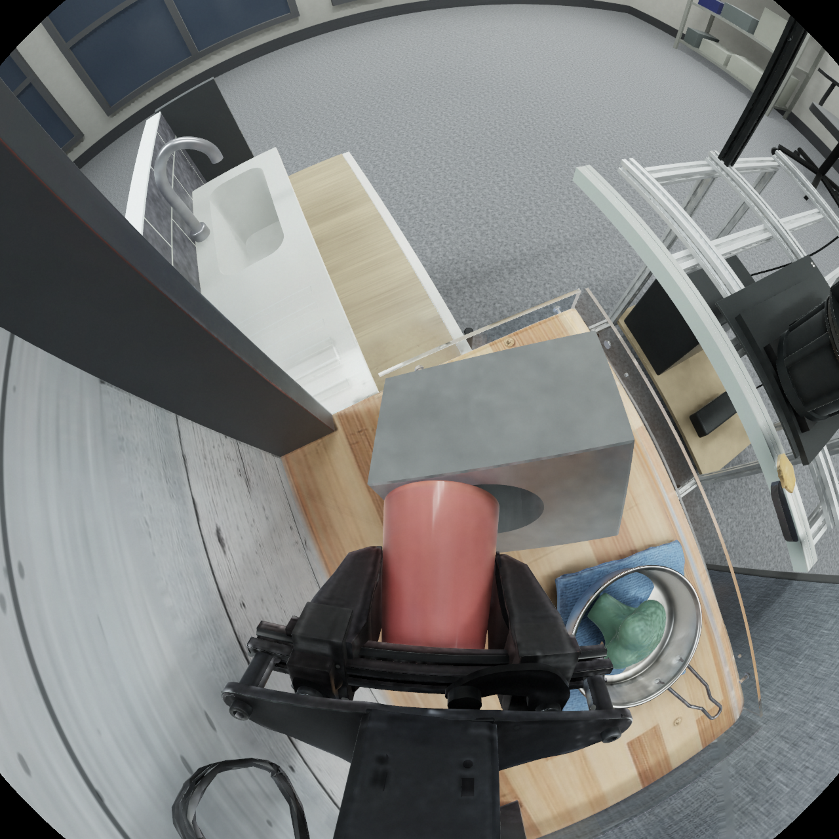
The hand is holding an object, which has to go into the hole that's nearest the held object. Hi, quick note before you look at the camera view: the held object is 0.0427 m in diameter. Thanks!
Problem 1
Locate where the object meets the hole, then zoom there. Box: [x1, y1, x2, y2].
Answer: [290, 400, 630, 740]
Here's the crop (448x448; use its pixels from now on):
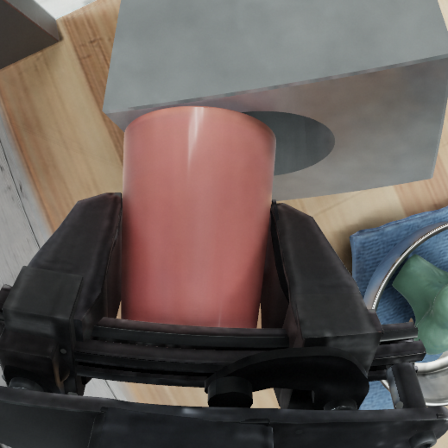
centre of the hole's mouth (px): [257, 148]
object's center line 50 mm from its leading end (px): [189, 321]
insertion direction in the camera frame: [0.07, -0.78, 0.62]
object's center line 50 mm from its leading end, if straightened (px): [190, 321]
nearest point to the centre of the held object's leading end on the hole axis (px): [257, 152]
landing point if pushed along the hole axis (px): [200, 138]
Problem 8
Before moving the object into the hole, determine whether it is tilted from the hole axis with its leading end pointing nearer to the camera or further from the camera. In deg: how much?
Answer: 0°
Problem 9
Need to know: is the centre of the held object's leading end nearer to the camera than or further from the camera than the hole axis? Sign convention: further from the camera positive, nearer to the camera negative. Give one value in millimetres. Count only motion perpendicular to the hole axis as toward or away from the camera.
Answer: -6.9
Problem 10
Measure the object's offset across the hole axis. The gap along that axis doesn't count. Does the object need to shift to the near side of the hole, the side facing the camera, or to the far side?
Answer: far
